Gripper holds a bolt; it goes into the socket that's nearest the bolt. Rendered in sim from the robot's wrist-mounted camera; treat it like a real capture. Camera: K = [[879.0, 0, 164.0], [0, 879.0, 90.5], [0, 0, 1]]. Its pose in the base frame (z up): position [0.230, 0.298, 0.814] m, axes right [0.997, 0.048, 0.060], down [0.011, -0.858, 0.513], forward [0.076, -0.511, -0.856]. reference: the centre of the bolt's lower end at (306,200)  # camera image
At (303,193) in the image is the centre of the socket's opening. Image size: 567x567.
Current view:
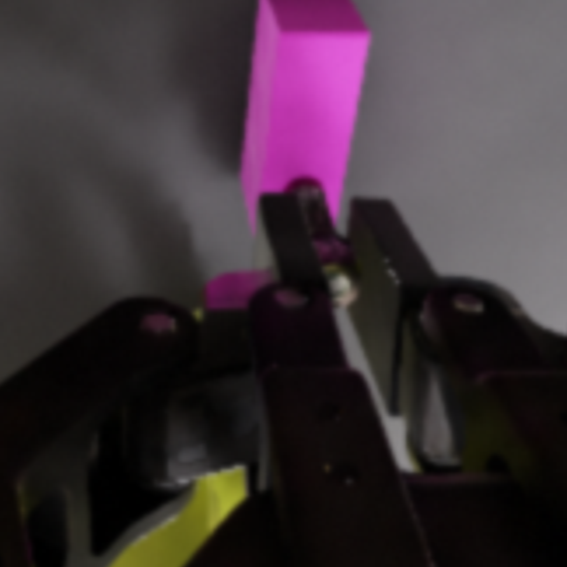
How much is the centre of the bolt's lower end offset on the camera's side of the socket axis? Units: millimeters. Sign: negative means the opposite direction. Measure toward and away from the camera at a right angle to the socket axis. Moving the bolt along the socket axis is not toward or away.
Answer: -0.1
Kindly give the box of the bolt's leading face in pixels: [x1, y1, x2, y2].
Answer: [286, 184, 325, 215]
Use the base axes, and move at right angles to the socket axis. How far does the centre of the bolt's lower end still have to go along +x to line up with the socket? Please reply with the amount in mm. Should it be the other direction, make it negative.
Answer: -0.1
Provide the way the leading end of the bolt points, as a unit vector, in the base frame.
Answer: [0.02, 0.02, -1.00]
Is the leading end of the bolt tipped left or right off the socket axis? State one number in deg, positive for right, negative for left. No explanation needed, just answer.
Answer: +2
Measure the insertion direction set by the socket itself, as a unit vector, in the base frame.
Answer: [0.00, 0.00, -1.00]
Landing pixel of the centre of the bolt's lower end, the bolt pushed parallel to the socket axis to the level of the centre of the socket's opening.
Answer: (303,193)
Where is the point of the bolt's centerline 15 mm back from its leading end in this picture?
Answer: (320,251)
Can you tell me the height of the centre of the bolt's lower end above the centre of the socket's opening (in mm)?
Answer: 2.2
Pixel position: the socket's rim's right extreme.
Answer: (323,187)
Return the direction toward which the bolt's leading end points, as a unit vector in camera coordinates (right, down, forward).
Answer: [-0.04, -0.53, 0.85]
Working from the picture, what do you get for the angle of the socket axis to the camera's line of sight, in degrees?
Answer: 39
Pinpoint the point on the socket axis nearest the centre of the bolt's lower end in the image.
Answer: (305,199)
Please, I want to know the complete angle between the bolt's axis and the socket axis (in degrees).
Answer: 2
